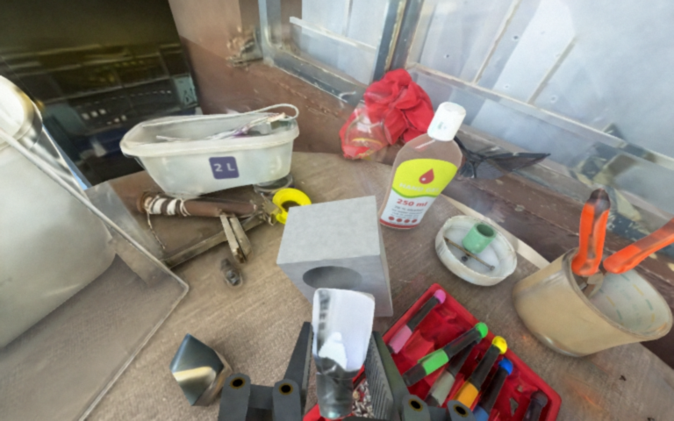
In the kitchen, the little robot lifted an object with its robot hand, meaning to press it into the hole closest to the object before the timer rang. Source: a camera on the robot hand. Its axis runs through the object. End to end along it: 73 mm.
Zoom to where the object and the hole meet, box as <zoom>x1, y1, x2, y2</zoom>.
<zoom>220, 181, 460, 421</zoom>
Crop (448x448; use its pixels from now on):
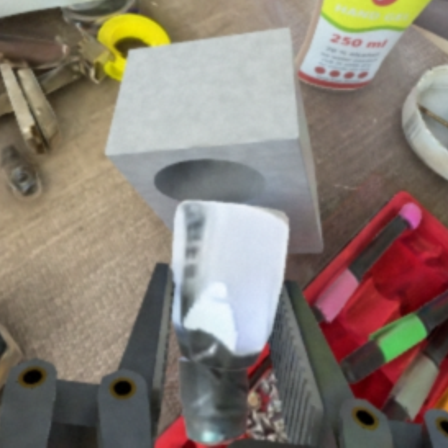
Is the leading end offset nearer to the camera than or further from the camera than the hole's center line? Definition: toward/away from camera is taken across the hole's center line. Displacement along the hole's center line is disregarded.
further
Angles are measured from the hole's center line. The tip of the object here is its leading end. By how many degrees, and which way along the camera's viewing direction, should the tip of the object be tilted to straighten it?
19° away from the camera
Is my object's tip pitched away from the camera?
No.
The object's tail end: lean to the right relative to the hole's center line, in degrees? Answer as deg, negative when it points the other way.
-4
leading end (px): (232, 207)
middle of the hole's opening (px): (209, 184)
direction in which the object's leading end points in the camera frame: [0.11, -0.92, 0.38]
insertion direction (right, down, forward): [0.04, -0.75, 0.66]
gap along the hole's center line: 7.7 mm
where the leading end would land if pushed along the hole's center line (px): (233, 188)
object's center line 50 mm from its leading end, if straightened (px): (229, 361)
